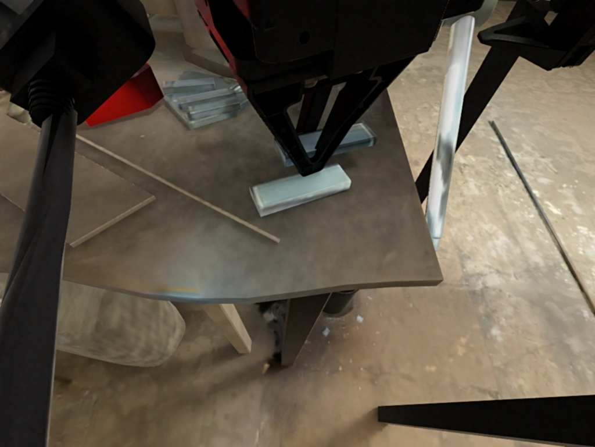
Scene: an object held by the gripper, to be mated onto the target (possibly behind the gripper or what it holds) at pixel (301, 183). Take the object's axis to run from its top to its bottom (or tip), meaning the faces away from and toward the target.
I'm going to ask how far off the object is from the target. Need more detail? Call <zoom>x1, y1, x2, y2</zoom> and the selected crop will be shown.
<zoom>210, 60, 420, 270</zoom>
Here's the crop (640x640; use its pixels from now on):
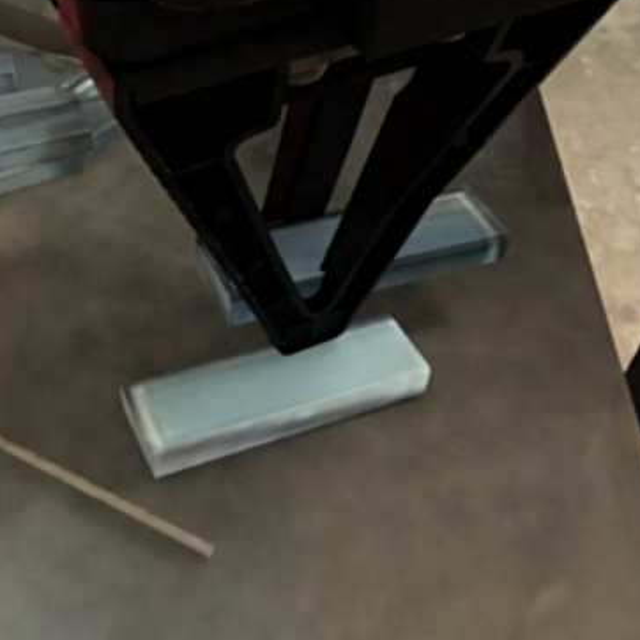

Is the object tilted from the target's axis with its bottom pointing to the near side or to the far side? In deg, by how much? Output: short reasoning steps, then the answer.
If it were straight, the object would be seen about 53° from end-on
It's seen about 52° from end-on
Its top leans 53 - 52 = 1° to the near side, so its bottom points to the far side
Answer: 1° to the far side

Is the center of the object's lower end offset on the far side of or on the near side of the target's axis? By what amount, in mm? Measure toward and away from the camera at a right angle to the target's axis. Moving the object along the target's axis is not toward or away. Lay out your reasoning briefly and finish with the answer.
Bottom at (351, 262), target at (277, 375)
Gap along the axis ≈ 9.8 mm
Pushed straight on, it lands at (346, 300)
Its miss has a component of 82.1 px to the far side
Scale that way ≈ 3.36 px/mm
Offset = 82.1 / 3.36 = 24.4 mm
Answer: 24.4 mm to the far side

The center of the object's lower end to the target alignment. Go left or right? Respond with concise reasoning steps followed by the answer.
Bottom at (351, 262), target at (277, 375)
Gap along the axis ≈ 9.8 mm
Pushed straight on, it lands at (346, 300)
Its miss has a component of 59.7 px right
Scale that way ≈ 4.88 px/mm
Offset = 59.7 / 4.88 = 12.2 mm
Answer: left

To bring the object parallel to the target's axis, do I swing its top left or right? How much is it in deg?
4° left

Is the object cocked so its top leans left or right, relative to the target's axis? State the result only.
right

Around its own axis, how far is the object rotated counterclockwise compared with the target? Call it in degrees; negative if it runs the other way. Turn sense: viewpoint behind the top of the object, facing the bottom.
1
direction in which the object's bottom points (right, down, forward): [-0.11, 0.56, 0.82]
